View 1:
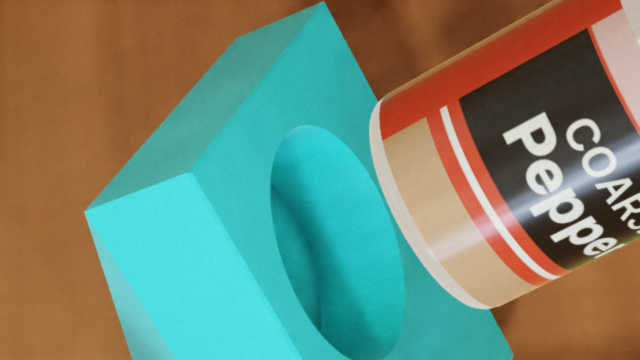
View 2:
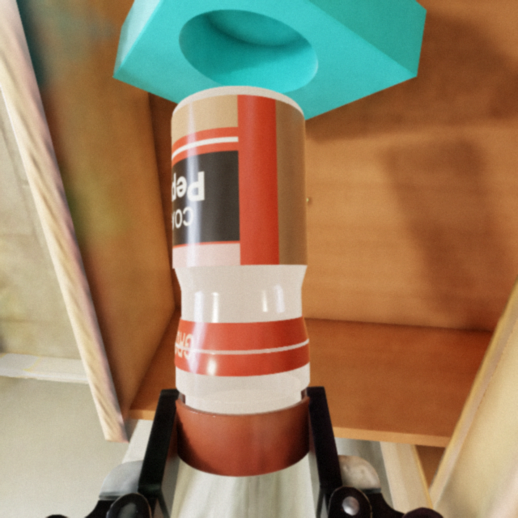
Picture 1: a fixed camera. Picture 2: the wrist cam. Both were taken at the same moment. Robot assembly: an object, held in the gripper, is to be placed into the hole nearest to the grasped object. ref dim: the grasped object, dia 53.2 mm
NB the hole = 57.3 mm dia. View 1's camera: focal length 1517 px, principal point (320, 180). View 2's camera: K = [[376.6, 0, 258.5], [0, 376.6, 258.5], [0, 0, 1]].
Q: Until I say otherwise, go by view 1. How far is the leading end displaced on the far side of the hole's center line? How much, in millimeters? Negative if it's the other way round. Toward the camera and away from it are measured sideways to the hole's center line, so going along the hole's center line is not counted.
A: -2.0
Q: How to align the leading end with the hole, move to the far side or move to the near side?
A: Far side
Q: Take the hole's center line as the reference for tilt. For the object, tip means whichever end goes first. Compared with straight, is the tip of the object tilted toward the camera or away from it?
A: The tip is tilted 5° toward the camera.
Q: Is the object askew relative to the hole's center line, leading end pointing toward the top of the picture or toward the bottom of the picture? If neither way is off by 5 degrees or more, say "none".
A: Down
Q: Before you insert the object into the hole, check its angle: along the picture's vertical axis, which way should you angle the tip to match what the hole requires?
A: Up
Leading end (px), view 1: (428, 207)
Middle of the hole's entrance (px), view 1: (341, 242)
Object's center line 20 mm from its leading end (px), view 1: (505, 167)
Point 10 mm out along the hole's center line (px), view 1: (378, 230)
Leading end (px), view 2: (238, 114)
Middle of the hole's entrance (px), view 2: (248, 59)
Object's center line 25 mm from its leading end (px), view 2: (239, 175)
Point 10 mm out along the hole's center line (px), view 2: (244, 82)
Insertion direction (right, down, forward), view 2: [0.16, -0.99, 0.04]
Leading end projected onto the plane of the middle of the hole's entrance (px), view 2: (248, 55)
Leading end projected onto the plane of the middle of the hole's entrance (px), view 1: (335, 238)
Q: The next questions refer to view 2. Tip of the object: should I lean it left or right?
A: Right.
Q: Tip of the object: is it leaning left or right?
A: Left.
